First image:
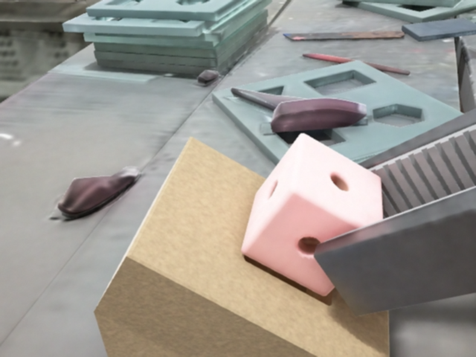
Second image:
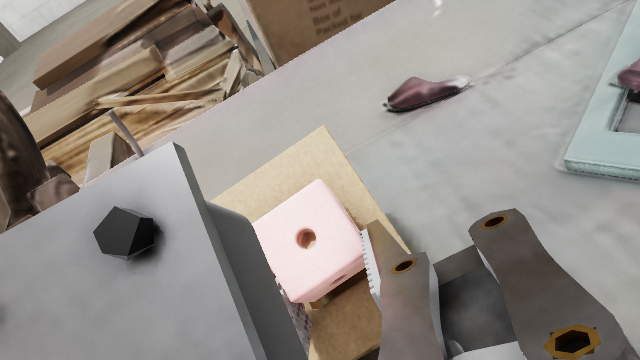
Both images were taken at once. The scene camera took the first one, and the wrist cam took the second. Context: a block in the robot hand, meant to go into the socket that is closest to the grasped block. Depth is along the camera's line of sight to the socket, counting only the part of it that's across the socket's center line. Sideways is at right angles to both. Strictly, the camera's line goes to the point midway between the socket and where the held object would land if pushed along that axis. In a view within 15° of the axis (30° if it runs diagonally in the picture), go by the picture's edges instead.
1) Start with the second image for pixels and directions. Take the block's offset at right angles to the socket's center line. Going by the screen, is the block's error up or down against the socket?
The error is up on the screen.

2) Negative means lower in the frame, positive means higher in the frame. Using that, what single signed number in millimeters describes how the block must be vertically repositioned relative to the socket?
-2 mm

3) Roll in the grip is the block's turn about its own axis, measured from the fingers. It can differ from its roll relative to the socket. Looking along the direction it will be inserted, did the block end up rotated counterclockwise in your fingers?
Yes

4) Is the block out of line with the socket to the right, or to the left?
left

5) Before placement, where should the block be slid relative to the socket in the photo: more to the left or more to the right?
It should be slid more to the right.

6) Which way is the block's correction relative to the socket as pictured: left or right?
Right
